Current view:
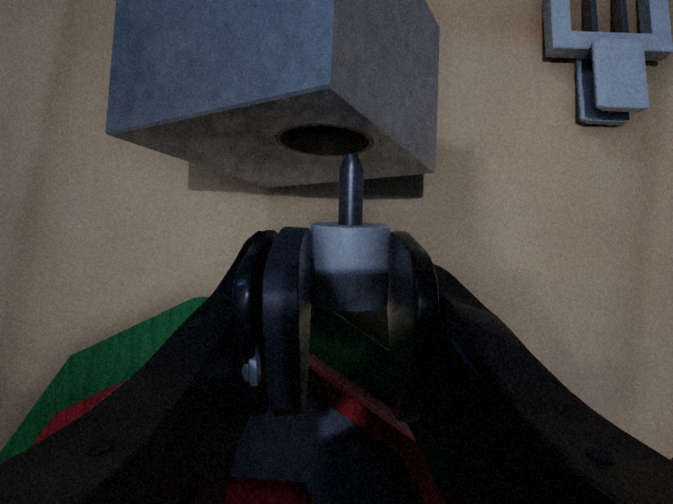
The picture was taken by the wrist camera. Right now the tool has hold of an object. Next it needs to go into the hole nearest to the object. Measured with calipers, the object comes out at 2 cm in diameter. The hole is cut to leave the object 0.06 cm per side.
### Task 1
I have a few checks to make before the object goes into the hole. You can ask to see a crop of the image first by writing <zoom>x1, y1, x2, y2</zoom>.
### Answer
<zoom>230, 110, 500, 380</zoom>
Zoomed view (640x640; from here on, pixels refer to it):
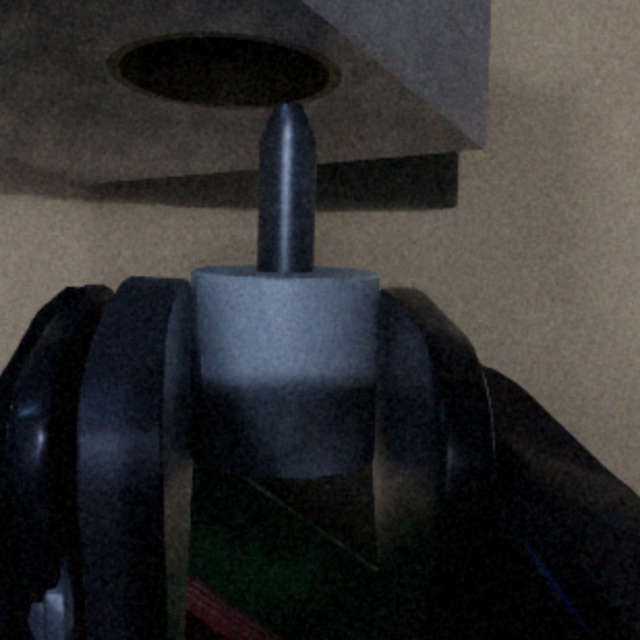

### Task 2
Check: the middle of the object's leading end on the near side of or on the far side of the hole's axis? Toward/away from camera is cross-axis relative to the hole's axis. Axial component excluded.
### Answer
far side

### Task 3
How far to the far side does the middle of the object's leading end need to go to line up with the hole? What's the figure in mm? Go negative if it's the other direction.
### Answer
-3.2

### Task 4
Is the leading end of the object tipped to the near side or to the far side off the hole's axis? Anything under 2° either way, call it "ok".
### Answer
near side

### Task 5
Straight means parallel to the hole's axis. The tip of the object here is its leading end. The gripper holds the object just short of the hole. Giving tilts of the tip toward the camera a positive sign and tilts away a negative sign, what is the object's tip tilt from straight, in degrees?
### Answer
+12°

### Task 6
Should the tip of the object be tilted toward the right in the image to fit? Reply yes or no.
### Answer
yes
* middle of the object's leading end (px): [288, 102]
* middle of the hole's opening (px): [224, 75]
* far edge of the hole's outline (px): [226, 106]
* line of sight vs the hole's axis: 72°
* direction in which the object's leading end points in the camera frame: [0.02, -0.99, -0.14]
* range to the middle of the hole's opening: 10.5 cm
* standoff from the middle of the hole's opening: 1.5 mm
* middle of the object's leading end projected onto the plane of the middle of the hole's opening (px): [289, 88]
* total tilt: 12°
